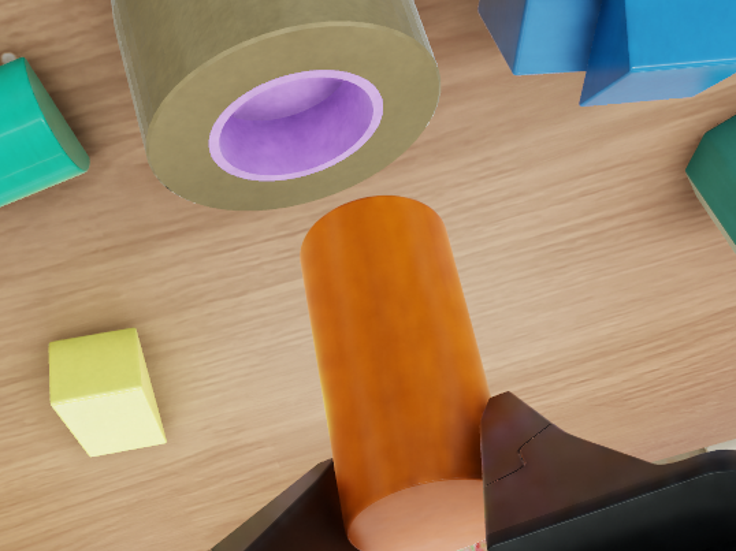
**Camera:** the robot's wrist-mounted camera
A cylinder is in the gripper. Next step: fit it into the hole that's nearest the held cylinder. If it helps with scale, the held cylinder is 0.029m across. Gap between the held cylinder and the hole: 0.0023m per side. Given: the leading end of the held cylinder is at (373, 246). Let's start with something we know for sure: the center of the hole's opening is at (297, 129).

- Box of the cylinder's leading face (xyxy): [299, 193, 445, 293]
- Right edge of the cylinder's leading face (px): (445, 227)
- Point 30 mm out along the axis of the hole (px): (334, 252)
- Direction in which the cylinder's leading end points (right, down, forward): [-0.15, -0.83, 0.54]
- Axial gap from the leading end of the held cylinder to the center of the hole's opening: 0.0343 m
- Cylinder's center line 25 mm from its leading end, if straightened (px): (410, 361)
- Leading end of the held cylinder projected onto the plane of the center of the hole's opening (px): (326, 102)
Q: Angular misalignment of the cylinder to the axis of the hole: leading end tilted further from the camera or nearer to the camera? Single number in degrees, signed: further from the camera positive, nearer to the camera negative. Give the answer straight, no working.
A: 14
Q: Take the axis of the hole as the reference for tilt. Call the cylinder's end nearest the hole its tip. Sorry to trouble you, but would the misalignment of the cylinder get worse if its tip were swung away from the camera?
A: Yes
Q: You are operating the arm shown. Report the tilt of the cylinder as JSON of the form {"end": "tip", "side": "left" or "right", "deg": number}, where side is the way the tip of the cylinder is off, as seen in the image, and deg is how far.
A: {"end": "tip", "side": "right", "deg": 5}
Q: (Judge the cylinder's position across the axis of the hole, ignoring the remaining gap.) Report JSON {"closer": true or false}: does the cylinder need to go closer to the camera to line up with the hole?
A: {"closer": false}
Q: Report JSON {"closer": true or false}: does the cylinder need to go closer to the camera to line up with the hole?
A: {"closer": false}
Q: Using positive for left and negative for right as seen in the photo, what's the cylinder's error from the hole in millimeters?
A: -7.6 mm
